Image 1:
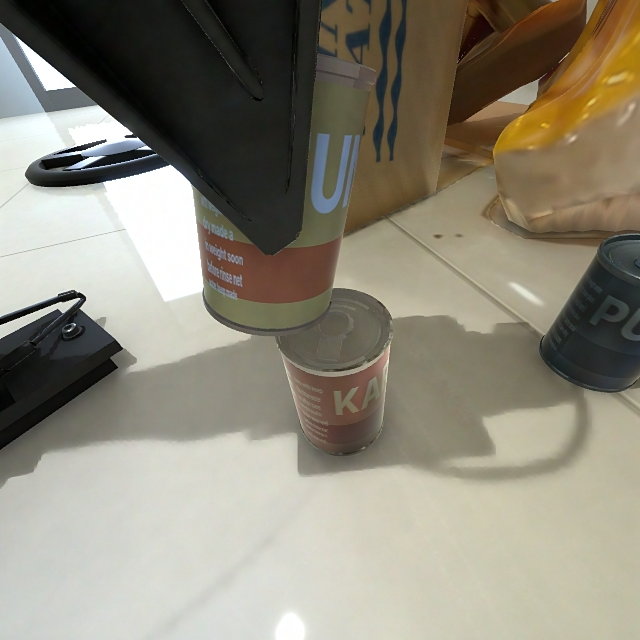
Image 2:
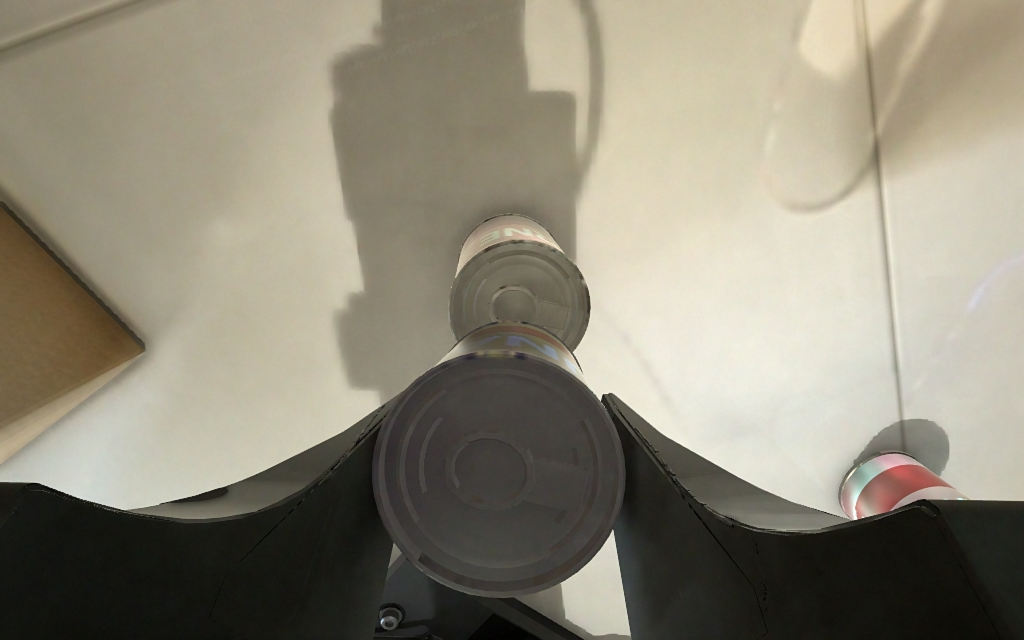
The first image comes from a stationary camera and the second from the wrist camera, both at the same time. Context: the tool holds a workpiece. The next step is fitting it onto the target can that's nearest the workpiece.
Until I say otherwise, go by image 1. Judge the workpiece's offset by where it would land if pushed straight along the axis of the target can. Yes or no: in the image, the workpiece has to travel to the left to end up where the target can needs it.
No

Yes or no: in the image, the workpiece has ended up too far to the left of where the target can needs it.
Yes

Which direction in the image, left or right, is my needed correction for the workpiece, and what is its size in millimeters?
Right, 25.5 mm

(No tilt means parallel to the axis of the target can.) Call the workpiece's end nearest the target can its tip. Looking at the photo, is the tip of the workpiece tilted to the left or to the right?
To the left.

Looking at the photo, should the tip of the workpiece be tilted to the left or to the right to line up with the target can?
To the right.

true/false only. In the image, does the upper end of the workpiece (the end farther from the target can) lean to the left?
false

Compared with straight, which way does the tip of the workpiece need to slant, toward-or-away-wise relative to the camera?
Away from the camera

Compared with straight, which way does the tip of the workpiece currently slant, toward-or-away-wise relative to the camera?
Toward the camera

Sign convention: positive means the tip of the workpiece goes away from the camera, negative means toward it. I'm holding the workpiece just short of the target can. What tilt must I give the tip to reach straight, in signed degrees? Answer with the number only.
3.2

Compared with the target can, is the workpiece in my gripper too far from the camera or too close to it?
It's too far from the camera.

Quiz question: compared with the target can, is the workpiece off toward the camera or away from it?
Away from it

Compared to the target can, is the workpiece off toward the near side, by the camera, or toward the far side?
Toward the far side, 7.3 mm.
